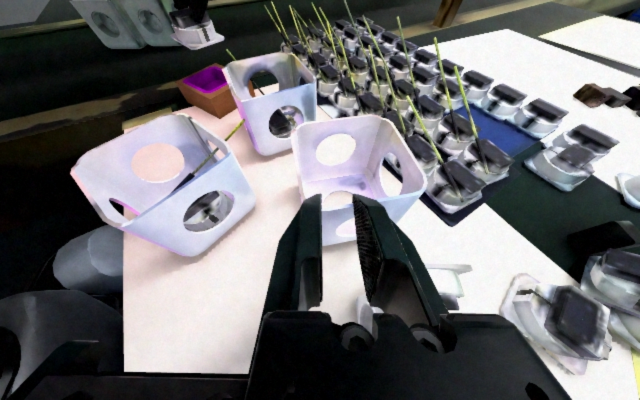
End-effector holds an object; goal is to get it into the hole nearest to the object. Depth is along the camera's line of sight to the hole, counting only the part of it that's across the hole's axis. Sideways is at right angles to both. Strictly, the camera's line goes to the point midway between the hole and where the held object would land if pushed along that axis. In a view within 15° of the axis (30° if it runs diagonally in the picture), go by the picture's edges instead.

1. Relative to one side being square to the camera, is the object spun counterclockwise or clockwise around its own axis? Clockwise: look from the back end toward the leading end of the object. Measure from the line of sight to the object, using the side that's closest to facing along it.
Counterclockwise

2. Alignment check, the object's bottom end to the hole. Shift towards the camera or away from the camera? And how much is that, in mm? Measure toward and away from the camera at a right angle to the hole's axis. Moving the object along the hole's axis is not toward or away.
Unclear from this view: somewhere between 13 mm towards and 0 mm. I'd look again from closer, or from another side.

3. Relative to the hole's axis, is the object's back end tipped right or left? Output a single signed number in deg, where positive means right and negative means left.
+3

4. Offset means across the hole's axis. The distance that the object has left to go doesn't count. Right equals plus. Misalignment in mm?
7 mm

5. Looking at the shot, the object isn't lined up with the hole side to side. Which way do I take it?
Left
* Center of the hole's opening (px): [210, 78]
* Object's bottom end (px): [198, 39]
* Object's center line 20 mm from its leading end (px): [190, 18]
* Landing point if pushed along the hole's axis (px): [215, 76]
